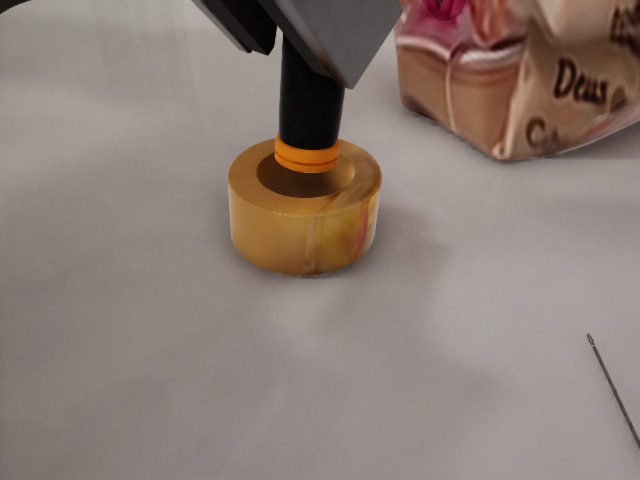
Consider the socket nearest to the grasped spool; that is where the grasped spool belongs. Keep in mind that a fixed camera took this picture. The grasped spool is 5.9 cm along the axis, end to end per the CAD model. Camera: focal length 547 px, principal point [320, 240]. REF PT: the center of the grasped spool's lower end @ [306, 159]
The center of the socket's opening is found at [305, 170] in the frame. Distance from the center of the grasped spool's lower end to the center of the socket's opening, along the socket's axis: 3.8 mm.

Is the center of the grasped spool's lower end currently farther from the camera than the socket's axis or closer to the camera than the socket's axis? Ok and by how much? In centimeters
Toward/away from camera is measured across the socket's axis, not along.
Closer, 0.02 cm
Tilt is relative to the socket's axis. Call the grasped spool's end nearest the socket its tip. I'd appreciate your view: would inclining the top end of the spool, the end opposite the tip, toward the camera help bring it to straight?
Yes
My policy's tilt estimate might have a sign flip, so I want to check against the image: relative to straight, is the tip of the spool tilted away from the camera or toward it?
The tip is tilted toward the camera.
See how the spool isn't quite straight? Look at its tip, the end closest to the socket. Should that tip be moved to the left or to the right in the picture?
Right
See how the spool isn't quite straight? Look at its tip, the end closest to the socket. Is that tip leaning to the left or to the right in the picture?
Left
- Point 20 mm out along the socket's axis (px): [307, 104]
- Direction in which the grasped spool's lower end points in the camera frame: [-0.09, 0.83, 0.55]
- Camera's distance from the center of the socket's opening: 15.6 cm
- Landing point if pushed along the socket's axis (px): [305, 171]
